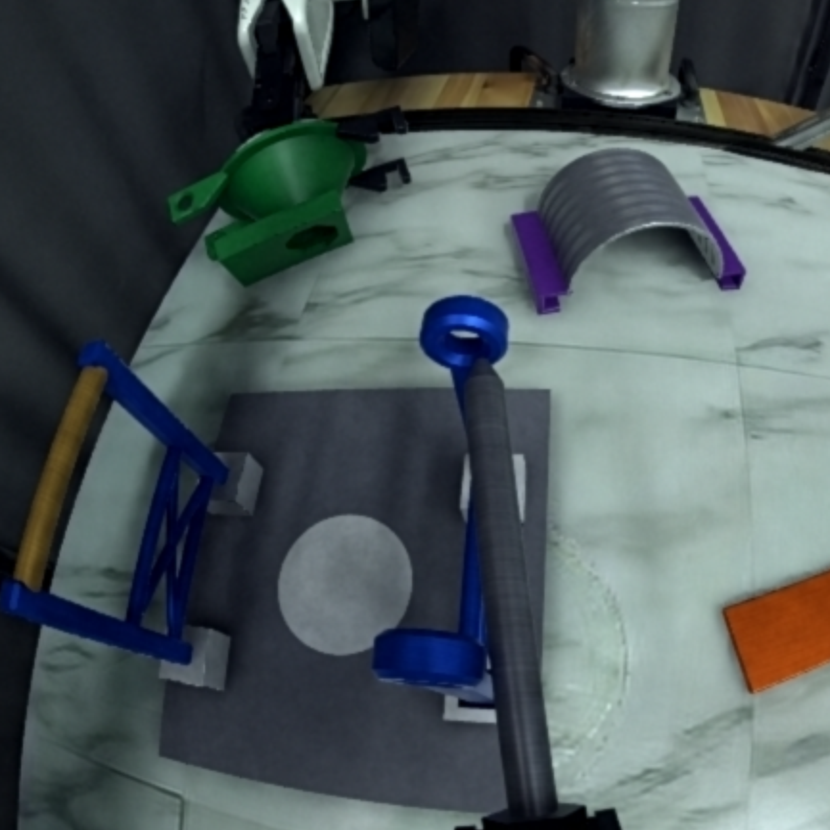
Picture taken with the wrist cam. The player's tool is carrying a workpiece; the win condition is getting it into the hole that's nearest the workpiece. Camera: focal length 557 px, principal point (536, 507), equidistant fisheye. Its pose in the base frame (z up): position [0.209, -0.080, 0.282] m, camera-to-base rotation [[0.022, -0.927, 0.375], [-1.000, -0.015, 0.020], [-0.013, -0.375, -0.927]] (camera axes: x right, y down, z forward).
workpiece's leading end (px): (481, 361)
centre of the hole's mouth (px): (462, 348)
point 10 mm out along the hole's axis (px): (458, 374)
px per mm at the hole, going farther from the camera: 1.9
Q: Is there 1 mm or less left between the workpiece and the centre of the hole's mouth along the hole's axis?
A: no
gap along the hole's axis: 6.5 mm
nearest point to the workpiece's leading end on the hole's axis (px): (460, 365)
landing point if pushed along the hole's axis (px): (483, 344)
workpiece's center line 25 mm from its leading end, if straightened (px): (473, 432)
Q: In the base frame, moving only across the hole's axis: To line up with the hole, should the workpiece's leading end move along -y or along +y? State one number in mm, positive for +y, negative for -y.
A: 6.8
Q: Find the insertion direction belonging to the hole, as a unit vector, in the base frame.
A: [1.00, -0.02, 0.00]
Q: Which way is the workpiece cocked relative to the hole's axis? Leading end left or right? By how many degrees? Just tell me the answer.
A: 9° left
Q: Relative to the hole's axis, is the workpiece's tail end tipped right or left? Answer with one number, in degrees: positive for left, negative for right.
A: -9
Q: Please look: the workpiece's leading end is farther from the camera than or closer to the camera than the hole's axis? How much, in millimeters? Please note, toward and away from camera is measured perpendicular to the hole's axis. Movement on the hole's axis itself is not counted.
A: 3.5 mm closer
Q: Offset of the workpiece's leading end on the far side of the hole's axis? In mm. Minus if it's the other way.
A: -3.5
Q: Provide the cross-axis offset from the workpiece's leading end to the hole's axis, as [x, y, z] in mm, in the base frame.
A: [0.1, 6.8, -2.3]
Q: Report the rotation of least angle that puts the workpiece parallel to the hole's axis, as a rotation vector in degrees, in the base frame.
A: [0, 1, -9]
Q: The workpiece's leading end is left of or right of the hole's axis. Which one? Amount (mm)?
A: 6.2 mm right
